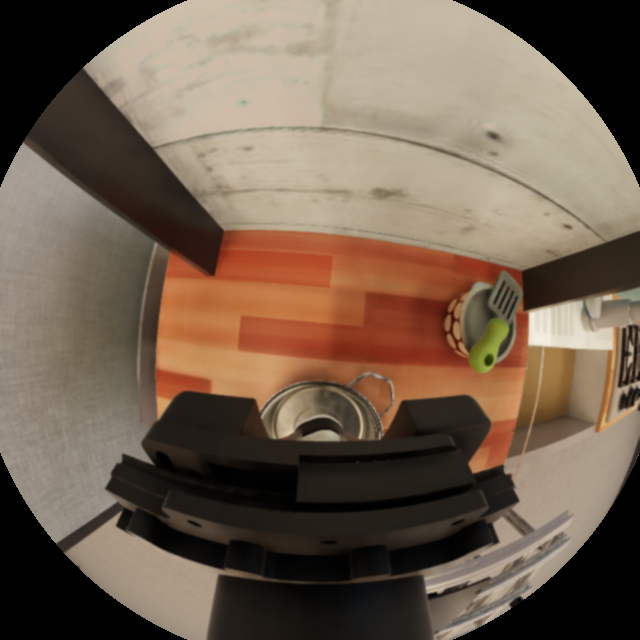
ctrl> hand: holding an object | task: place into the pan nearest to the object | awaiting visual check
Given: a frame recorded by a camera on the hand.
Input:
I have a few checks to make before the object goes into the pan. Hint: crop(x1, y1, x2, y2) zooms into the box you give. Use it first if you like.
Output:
crop(190, 290, 440, 540)
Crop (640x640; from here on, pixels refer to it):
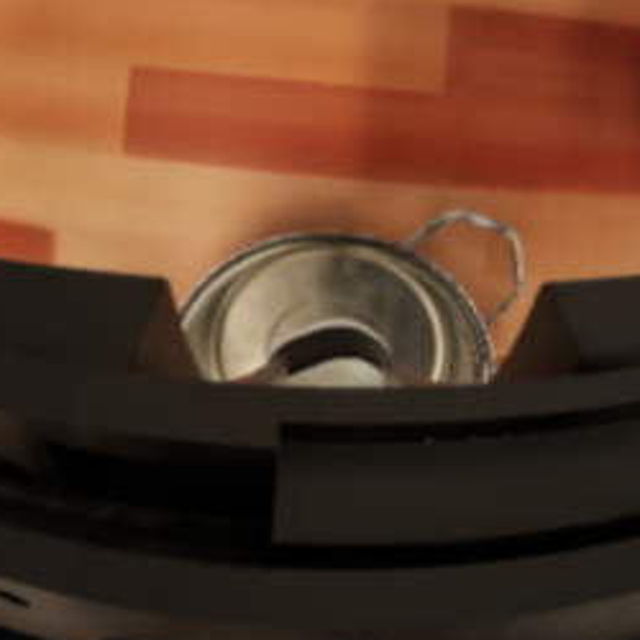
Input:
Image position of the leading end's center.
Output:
(330, 371)
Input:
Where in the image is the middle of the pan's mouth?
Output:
(327, 393)
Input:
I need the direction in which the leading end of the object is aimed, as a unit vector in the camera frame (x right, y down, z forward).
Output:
[-0.02, 0.01, 1.00]
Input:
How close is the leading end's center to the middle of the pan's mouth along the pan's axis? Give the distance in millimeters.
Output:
3.0 mm
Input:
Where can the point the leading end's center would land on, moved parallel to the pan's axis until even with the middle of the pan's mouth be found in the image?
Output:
(330, 366)
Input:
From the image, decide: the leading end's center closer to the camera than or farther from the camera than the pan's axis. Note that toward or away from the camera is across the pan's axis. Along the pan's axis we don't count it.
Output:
closer
